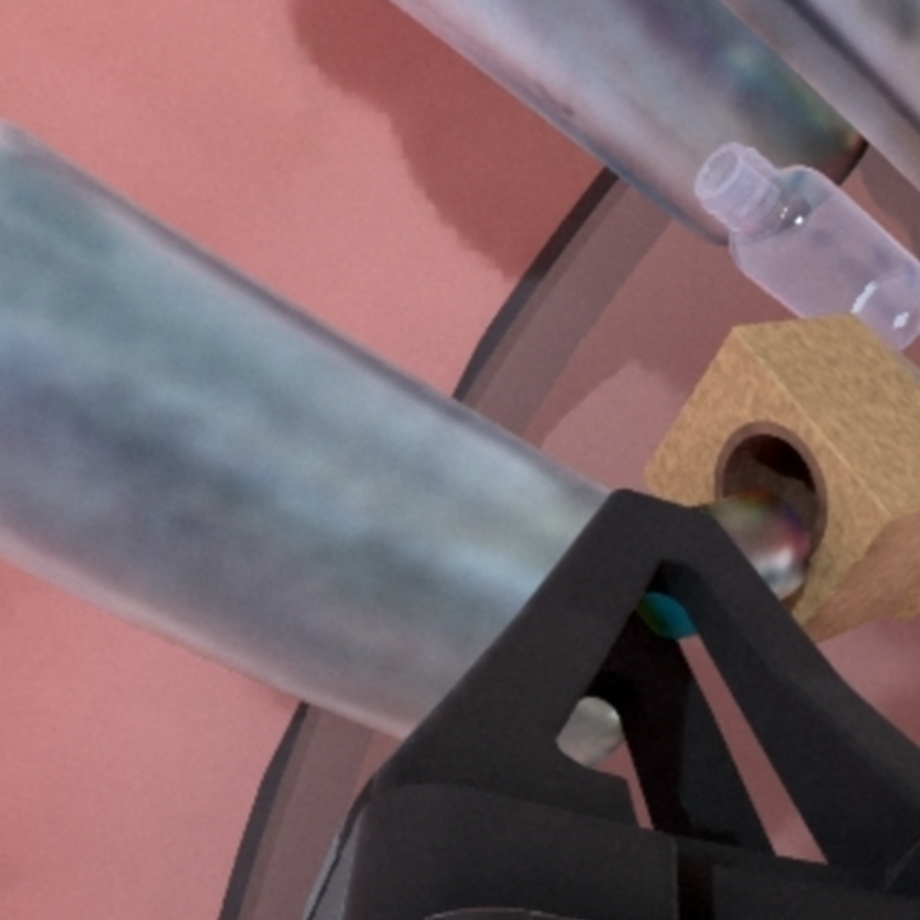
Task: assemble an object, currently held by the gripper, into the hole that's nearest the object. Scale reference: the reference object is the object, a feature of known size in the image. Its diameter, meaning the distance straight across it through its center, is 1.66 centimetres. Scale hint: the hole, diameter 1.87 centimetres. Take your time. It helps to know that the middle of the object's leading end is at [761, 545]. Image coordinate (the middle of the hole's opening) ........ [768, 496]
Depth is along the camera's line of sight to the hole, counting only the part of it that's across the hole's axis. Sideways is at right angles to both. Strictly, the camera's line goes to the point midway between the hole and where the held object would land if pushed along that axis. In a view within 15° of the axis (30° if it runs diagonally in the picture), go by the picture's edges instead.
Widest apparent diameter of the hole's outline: 127 px
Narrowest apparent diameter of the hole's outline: 92 px
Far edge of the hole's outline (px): [725, 509]
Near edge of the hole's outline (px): [814, 482]
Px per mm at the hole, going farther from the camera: 5.0
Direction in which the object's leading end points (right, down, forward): [0.67, -0.02, 0.74]
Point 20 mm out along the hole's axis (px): [669, 522]
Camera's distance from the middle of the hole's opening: 18.0 cm
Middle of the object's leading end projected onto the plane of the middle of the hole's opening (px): [776, 541]

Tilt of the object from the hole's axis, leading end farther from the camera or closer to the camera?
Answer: Farther

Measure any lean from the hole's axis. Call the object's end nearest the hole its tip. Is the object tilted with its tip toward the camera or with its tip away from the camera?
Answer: It's tilted 8° with its tip away from the camera.
